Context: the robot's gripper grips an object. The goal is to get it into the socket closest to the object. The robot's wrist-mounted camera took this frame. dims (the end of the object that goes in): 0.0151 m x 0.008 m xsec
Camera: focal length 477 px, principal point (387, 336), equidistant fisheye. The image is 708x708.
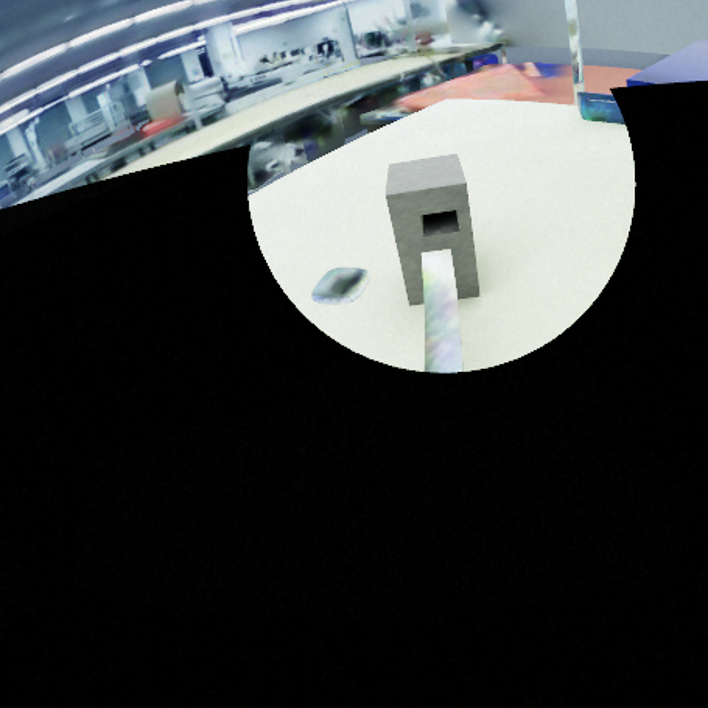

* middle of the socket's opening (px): (440, 223)
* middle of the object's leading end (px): (436, 257)
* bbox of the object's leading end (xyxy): [421, 249, 452, 265]
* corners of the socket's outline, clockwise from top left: (420, 215), (456, 209), (459, 231), (424, 236)
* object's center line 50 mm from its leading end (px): (443, 323)
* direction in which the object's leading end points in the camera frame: [0.02, -0.70, 0.71]
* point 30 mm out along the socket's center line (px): (443, 248)
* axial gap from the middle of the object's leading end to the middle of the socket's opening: 28 mm
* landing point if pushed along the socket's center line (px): (434, 232)
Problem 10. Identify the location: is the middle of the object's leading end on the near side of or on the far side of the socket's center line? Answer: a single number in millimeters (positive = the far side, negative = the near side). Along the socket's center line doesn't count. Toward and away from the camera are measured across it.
6
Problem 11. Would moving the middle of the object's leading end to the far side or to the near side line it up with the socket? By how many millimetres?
near side, 6 mm
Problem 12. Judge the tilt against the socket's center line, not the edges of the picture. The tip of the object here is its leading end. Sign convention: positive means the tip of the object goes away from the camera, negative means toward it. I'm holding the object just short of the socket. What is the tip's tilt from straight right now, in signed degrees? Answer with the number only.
-5.5
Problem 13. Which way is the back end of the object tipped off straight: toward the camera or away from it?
The back end is tipped away from the camera.
